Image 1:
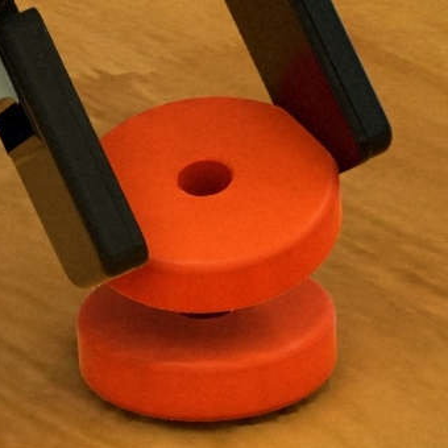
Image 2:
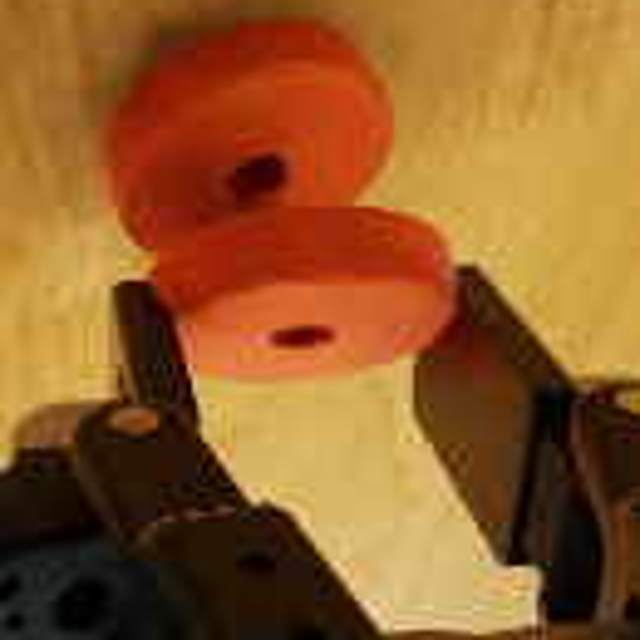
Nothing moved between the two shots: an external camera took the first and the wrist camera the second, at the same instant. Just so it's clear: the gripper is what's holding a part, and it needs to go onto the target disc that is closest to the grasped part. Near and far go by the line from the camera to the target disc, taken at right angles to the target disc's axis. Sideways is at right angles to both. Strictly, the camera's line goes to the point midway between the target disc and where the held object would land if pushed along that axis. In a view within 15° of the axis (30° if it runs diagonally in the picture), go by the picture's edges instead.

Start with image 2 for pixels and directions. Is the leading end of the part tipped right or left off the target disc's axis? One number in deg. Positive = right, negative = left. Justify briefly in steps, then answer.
Leading end at x=294, y=265
10 mm back along its center line: x=302, y=341
If it were straight, that would be at x=322, y=330
The difference has a component of 22.6 px left
At about 8.34 px/mm, that's 22.6 / 8.34 = 2.7 mm
Its rear end leans asin(2.7 / 10) = 16° that way, so its leading end points right
Answer: 16
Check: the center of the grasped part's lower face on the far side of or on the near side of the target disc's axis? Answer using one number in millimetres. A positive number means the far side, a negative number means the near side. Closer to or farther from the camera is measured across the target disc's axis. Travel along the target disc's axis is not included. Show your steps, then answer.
Image 2: leading end at x=294, y=265, target disc at x=259, y=178
Image 1: leading end at x=210, y=226, target disc at x=204, y=305
Let g be the gap along the axis, d the offset away from image 2's camera, and s the offset to the right in image 2
s ≈ -0.2 mm
In image 2 it looks 11.8 mm out along the axis: 0.81 g + 0.59 d = 11.8
In image 1 it looks 11.3 mm out along the axis: 0.9 g - 0.28 d + 0.33 s = 11.3
Solving: g = 13.2 mm, d = 1.9 mm
Answer: 1.9
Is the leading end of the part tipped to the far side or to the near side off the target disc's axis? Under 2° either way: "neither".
Near side
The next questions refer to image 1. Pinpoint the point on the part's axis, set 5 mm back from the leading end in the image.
x=207, y=200
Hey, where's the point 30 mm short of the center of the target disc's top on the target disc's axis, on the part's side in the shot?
x=195, y=114
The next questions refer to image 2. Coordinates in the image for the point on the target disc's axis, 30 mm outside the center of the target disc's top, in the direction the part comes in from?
x=340, y=368
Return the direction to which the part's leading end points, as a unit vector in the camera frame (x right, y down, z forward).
[-0.05, -0.96, 0.29]
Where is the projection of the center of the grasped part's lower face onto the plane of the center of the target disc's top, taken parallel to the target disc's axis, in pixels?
x=261, y=186
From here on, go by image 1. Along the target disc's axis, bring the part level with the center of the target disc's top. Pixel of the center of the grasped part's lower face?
x=214, y=309
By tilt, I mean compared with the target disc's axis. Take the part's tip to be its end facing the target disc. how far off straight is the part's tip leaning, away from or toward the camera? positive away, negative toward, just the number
+18°
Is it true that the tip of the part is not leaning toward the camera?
Yes
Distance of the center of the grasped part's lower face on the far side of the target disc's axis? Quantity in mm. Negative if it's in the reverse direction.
-1.4
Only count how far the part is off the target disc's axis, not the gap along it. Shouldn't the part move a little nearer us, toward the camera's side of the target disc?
No
